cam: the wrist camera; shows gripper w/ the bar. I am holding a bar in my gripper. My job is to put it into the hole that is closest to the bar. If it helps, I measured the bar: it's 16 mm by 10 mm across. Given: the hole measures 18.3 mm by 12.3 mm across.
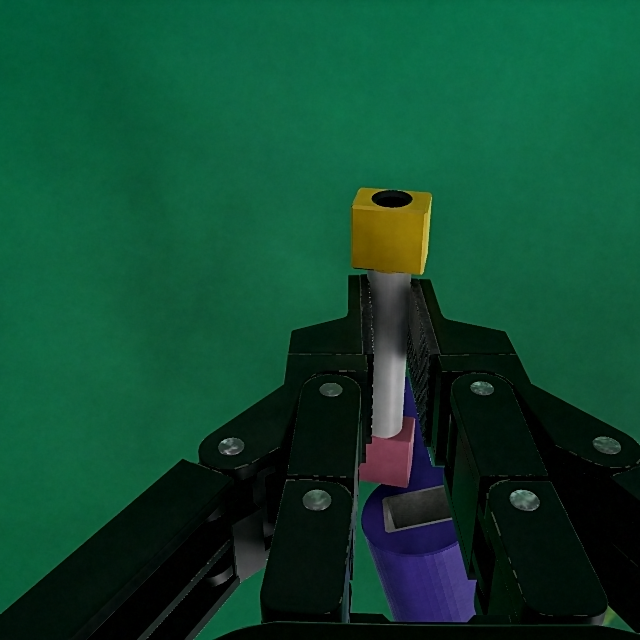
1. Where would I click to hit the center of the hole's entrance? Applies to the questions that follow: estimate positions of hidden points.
[420, 507]
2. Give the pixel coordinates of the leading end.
[381, 471]
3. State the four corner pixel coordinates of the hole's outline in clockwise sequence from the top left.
[386, 499], [450, 485], [457, 516], [389, 530]
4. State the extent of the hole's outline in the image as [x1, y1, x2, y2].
[386, 485, 457, 530]
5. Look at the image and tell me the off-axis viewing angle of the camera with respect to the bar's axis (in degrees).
43
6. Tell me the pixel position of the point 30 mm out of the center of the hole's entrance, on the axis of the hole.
[394, 419]
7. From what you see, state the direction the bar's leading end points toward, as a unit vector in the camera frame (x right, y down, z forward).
[0.02, 0.82, 0.57]
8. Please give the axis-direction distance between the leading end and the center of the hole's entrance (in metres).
0.0076
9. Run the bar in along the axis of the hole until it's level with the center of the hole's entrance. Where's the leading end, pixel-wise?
[387, 492]
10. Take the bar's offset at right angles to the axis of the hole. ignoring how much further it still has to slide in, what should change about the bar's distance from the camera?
make it closer
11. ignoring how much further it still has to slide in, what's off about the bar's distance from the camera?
it's too far
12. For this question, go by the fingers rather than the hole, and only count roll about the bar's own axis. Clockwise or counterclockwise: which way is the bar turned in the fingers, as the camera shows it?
clockwise
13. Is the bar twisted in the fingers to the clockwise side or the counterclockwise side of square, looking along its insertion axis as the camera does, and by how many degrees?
the clockwise side, 12 degrees
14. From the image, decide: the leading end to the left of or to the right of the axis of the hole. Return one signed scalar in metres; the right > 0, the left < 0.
-0.0075
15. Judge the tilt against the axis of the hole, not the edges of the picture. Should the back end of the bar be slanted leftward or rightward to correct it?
It should be slanted leftward.
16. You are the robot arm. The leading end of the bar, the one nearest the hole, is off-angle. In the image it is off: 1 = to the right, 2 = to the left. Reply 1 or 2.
2
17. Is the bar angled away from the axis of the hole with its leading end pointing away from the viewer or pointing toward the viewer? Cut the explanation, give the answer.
away
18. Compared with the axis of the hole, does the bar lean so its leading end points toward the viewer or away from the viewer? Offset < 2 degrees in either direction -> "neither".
away
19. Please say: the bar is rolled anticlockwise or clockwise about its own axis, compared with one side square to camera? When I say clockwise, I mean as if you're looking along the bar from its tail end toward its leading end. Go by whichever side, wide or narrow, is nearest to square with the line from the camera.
clockwise
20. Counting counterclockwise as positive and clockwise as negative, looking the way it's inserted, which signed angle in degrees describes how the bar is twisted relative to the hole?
-14°
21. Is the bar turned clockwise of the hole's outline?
Yes.
